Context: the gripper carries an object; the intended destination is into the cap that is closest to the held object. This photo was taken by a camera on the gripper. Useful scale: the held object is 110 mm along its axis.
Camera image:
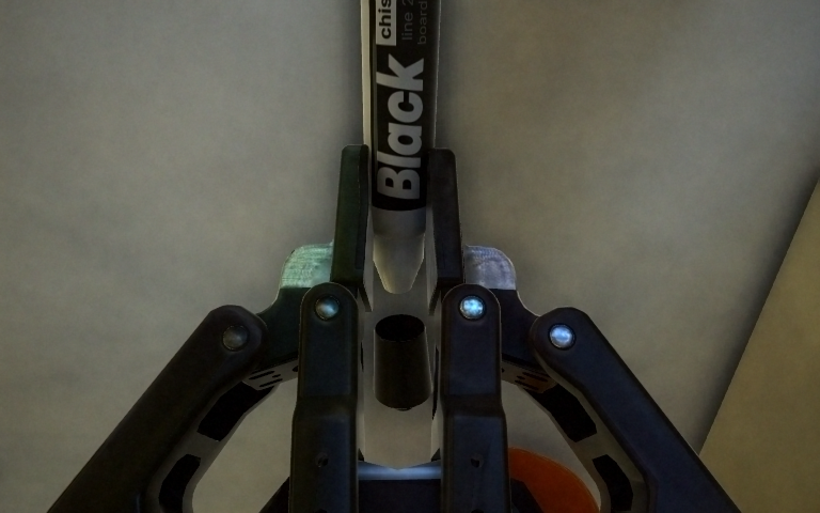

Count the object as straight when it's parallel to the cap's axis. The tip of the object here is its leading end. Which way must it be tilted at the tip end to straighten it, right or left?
right
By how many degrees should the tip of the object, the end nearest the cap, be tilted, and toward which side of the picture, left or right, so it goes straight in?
3° to the right
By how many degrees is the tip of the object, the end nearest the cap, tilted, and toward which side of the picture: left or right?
3° to the left
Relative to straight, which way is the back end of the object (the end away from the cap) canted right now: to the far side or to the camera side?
Camera side
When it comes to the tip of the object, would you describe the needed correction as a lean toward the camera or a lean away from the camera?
Toward
